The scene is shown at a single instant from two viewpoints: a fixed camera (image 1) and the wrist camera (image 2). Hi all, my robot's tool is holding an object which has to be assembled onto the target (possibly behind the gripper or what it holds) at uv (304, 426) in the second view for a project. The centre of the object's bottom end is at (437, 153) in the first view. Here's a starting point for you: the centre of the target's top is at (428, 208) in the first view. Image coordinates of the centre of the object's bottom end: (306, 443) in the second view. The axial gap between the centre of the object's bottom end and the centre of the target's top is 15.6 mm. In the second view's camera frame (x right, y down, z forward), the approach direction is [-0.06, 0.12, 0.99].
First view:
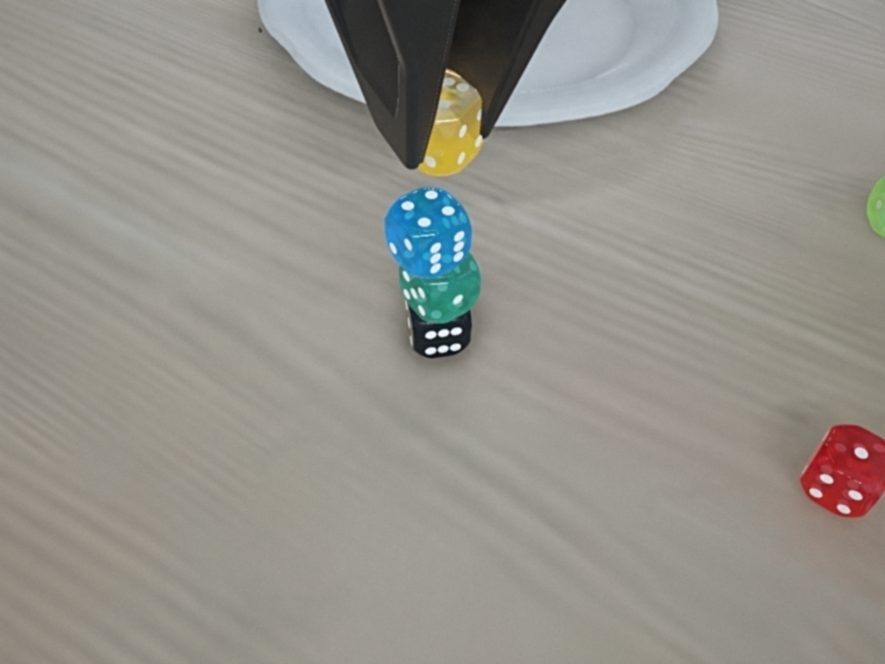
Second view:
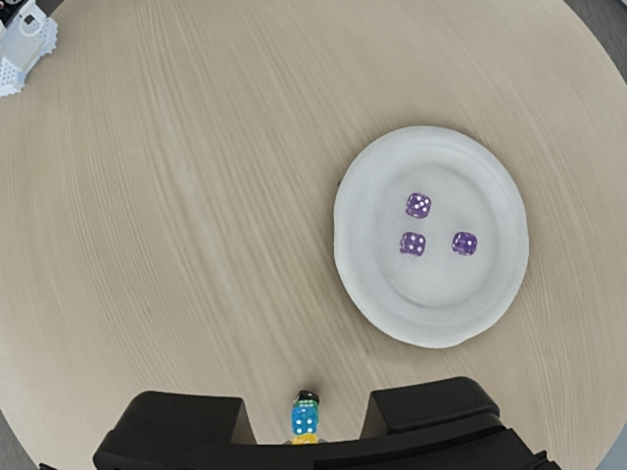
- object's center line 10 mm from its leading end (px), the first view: (438, 108)
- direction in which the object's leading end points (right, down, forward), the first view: [-0.03, 0.63, 0.78]
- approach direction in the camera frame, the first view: [-0.02, 0.63, 0.77]
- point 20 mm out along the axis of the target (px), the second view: (305, 444)
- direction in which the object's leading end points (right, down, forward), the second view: [-0.06, 0.11, 0.99]
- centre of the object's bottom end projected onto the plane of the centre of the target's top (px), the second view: (305, 430)
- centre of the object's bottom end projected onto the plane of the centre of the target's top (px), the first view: (436, 214)
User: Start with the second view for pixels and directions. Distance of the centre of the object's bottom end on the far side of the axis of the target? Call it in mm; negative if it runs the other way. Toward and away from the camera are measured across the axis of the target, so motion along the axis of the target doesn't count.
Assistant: 2.6
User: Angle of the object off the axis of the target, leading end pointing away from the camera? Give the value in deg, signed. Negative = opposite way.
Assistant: -0.5
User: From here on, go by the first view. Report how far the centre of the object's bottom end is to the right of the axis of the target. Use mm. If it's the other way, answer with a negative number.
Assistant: 1.8
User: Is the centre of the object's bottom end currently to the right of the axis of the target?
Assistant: yes
